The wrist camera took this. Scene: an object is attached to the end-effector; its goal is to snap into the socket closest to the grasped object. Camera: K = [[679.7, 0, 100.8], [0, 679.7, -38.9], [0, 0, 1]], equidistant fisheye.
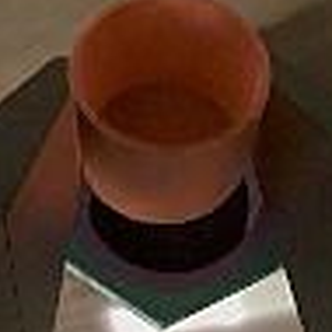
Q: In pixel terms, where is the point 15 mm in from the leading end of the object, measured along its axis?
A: [167, 103]
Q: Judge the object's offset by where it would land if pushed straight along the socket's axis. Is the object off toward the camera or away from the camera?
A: away from the camera
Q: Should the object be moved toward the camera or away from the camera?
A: toward the camera
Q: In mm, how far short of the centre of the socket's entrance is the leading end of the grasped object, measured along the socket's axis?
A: Can't tell exactly from nearly end-on: about 0 to 11 mm. A look from the side would settle it.
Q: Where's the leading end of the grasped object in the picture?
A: [163, 150]
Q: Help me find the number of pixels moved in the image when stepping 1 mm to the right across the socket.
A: 5.6
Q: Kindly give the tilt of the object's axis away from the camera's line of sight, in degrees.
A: 29
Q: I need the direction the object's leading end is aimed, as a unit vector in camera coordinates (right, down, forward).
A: [0.03, 0.70, 0.71]
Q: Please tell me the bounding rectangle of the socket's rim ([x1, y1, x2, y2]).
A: [82, 103, 261, 273]
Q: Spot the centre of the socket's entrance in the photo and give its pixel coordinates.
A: [172, 185]
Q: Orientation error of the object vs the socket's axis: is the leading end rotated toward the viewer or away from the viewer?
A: Toward
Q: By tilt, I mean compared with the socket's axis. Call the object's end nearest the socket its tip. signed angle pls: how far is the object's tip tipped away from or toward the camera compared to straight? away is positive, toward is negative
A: -11°
